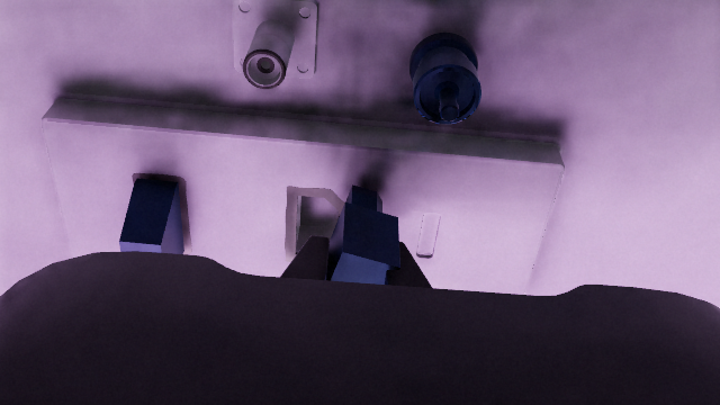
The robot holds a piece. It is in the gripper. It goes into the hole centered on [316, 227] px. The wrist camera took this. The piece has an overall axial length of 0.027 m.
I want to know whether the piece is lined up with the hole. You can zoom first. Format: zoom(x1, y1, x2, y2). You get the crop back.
zoom(270, 110, 480, 320)
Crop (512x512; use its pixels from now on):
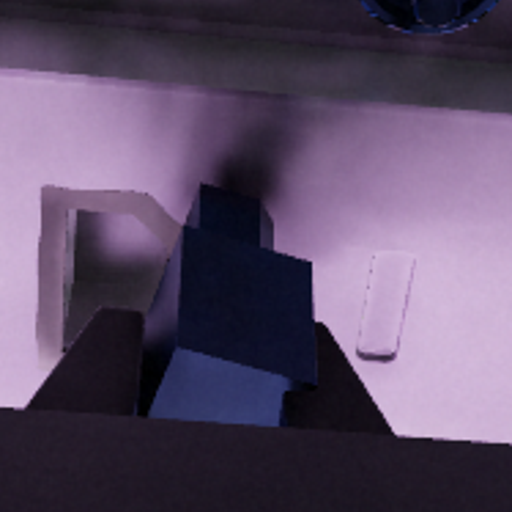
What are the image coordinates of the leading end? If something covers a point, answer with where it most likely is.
(212, 260)
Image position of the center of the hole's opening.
(113, 287)
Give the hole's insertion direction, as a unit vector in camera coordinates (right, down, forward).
[0.03, -0.60, 0.80]
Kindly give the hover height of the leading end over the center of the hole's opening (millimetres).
2.0
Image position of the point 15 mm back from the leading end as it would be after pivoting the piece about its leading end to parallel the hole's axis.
(206, 364)
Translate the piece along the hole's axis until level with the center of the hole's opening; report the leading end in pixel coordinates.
(213, 247)
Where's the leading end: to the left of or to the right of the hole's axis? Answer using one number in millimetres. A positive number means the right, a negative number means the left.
9.4
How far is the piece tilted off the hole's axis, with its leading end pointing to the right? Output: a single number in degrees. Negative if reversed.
-1
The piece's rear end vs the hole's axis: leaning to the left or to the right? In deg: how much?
1 degree right
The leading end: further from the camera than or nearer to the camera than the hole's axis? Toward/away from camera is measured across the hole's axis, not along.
Nearer
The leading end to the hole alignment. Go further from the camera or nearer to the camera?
Further
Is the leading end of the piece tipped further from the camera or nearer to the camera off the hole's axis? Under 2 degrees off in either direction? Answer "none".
none
